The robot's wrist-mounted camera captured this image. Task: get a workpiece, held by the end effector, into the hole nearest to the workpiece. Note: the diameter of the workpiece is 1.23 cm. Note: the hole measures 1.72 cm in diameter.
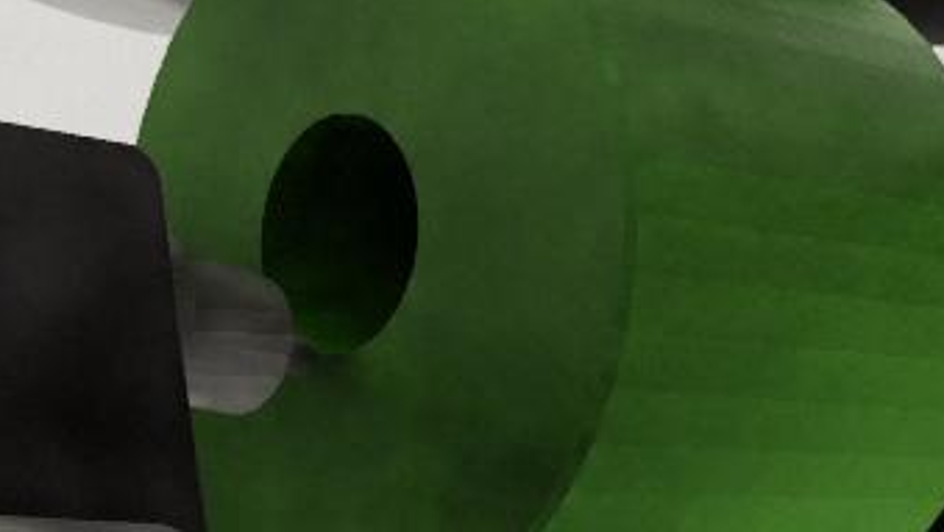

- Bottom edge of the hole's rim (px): [326, 354]
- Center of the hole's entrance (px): [336, 232]

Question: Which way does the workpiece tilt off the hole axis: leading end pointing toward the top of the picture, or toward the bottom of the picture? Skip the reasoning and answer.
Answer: Down
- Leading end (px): [310, 359]
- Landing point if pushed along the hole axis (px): [319, 360]
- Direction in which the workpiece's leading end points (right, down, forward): [0.73, 0.30, 0.61]

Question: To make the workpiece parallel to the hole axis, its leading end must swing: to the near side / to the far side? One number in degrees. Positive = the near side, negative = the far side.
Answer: 5

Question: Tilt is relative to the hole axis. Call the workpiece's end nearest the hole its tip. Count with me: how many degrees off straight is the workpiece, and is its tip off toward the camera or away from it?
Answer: 5 degrees, away from the camera.
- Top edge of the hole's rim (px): [345, 112]
